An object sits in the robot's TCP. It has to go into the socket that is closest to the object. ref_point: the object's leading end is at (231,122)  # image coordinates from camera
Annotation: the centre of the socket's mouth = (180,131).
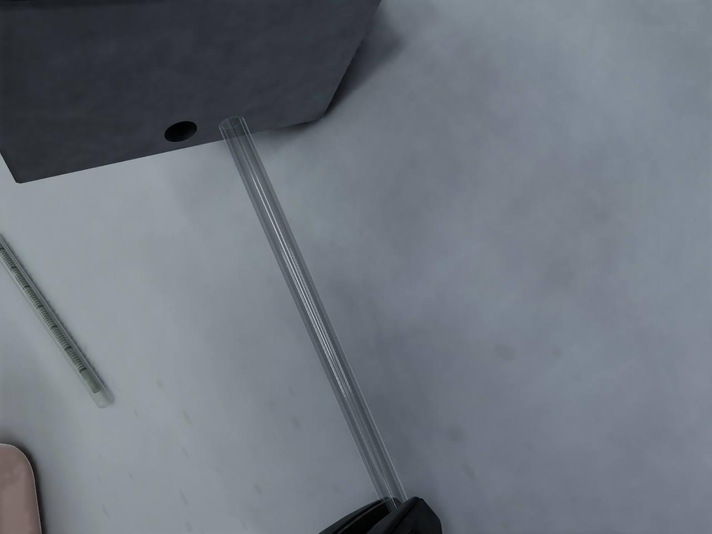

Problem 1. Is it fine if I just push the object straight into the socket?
No. Swing the object's tail end 3.4° to the right and 7.9° toward the viewer, pivoting on its leading end. Shift the object 12.2 mm to the left. Then push it straight in.
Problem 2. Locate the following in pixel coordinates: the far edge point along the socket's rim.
(185,139)
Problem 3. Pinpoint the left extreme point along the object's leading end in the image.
(218,127)
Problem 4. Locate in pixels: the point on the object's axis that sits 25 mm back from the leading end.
(270,213)
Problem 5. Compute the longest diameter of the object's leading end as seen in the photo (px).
26
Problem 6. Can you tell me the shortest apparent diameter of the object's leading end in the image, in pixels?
11
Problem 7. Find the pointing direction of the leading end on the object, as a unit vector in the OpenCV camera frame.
[-0.40, -0.92, 0.02]
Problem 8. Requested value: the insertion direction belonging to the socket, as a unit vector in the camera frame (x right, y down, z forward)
[-0.46, -0.87, 0.14]
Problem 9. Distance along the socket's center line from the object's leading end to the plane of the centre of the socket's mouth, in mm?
2.7 mm
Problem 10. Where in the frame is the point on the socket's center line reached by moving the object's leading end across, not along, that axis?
(185,141)
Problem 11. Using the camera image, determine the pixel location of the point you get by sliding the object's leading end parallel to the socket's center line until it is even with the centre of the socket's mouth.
(226,113)
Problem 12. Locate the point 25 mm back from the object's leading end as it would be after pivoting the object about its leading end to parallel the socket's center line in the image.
(274,207)
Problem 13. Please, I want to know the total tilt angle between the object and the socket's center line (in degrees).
8.6
